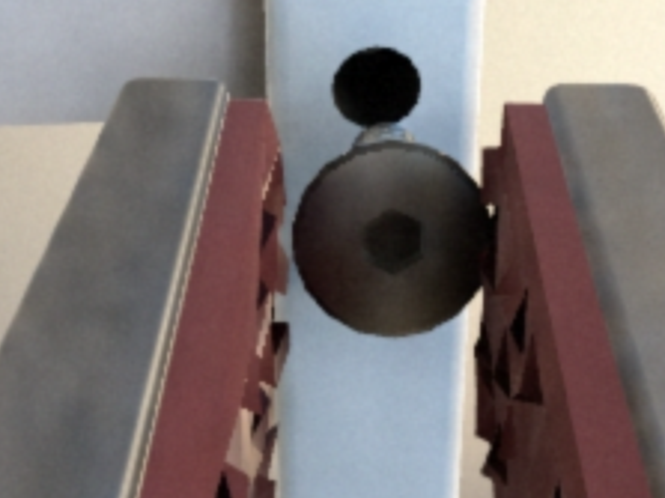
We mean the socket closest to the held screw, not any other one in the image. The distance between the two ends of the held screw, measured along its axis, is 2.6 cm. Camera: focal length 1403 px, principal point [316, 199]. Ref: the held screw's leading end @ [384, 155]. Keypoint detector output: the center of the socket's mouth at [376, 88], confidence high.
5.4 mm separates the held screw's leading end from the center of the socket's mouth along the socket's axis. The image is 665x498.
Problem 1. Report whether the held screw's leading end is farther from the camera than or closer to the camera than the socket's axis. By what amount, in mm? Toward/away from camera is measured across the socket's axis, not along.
Farther, 2.6 mm
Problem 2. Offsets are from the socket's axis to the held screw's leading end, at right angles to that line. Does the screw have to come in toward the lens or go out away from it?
in
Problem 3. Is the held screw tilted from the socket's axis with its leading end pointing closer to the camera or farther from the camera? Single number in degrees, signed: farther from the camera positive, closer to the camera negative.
18
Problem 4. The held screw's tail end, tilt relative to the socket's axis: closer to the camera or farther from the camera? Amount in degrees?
Closer, 18°
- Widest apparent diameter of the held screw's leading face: 70 px
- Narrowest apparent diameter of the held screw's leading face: 67 px
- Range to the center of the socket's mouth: 10.0 cm
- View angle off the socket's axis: 25°
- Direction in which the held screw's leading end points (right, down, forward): [0.03, -0.20, 0.98]
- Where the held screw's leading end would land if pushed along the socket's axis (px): [377, 121]
